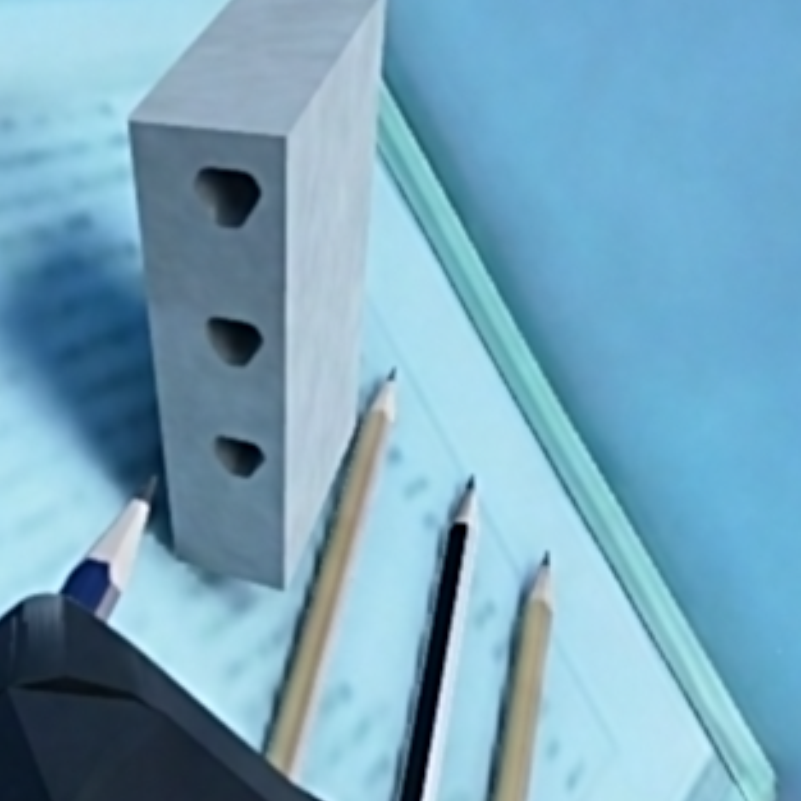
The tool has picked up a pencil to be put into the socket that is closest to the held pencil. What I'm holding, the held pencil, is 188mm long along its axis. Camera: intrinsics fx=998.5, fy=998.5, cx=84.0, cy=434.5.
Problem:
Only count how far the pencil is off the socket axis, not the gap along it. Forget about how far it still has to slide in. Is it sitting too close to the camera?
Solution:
No
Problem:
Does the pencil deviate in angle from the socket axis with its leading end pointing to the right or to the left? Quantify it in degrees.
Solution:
left, 1°
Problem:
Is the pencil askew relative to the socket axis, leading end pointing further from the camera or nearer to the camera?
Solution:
further
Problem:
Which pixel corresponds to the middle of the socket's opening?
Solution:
(233, 340)
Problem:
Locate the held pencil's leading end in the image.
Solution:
(155, 476)
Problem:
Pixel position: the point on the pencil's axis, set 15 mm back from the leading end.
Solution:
(112, 555)
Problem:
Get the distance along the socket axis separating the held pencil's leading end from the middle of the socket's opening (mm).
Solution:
28.7 mm
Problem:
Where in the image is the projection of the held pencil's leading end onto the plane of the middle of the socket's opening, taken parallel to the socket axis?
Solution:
(229, 347)
